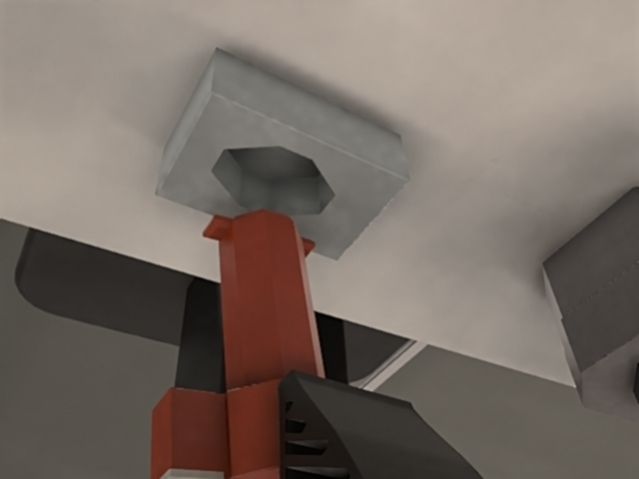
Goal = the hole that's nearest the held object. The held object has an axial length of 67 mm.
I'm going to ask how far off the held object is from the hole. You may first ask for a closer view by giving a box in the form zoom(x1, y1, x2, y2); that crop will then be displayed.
zoom(70, 120, 420, 470)
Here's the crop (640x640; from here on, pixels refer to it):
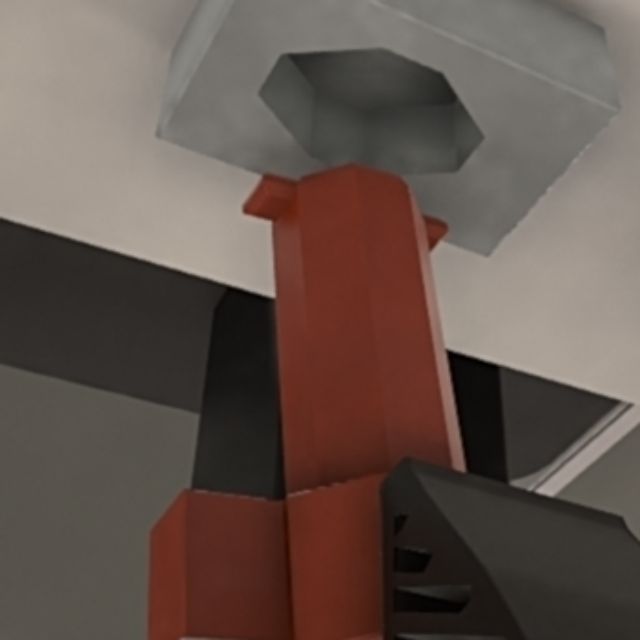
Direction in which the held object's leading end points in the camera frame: [-0.14, -0.76, 0.63]
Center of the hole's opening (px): (373, 116)
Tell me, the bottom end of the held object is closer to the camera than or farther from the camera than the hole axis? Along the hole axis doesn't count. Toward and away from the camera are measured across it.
Farther
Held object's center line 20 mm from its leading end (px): (359, 321)
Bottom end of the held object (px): (347, 206)
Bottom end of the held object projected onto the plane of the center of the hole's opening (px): (348, 166)
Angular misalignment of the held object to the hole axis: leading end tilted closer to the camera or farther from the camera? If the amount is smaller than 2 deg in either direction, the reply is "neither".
Closer
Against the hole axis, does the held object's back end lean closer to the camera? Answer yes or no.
No
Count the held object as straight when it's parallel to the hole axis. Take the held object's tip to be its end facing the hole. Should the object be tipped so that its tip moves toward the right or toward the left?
Its tip should move toward the right.
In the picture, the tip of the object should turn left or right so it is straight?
right
